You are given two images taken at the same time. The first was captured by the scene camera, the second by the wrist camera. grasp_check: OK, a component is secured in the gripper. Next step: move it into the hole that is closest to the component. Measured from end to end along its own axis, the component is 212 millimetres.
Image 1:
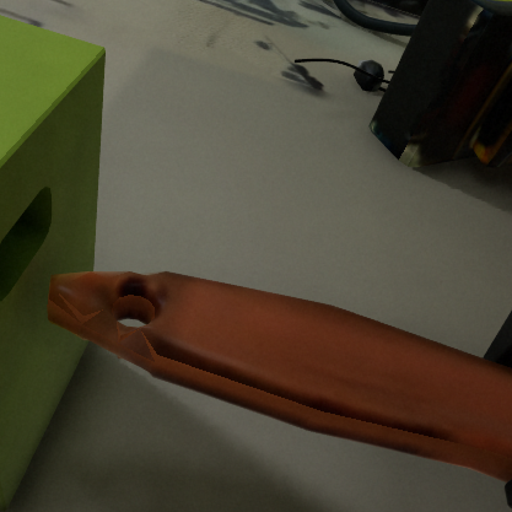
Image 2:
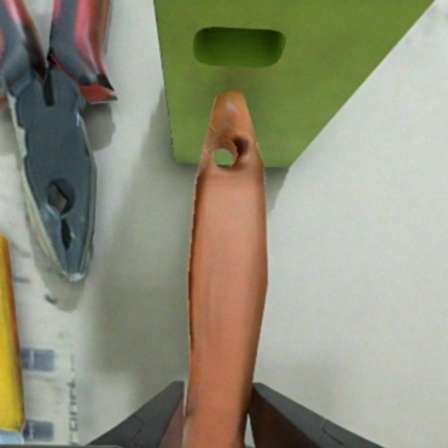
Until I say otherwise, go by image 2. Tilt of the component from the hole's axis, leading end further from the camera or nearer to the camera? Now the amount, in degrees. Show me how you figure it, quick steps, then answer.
If it were straight, the component would be seen about 62° from end-on
It's seen about 61° from end-on
Its back end leans 62 - 61 = 1° nearer to the camera, so its leading end points further from the camera
Answer: further, 1°
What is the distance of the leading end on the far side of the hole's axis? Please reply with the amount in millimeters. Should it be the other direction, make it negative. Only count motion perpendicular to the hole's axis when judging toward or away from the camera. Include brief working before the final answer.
Image 2: leading end at (234, 92), hole at (238, 48)
Image 1: leading end at (46, 287), hole at (24, 242)
Let g be the gap along the axis, d the offset away from image 2's camera, and s the offset to the right in image 2
s ≈ -0.4 mm
In image 2 it looks 8.9 mm out along the axis: 0.84 g + 0.54 d = 8.9
In image 1 it looks 7.0 mm across the axis (down is positive): 0.6 d - 0.8 s = 7.0
Solving: g = 3.4 mm, d = 11.1 mm
Answer: +11.1
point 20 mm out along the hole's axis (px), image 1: (134, 276)
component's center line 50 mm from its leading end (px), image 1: (298, 363)
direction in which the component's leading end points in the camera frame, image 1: [-0.96, -0.29, 0.00]
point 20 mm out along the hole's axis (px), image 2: (232, 137)
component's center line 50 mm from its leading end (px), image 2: (223, 268)
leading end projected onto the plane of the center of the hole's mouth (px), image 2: (234, 78)
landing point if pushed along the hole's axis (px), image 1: (29, 282)
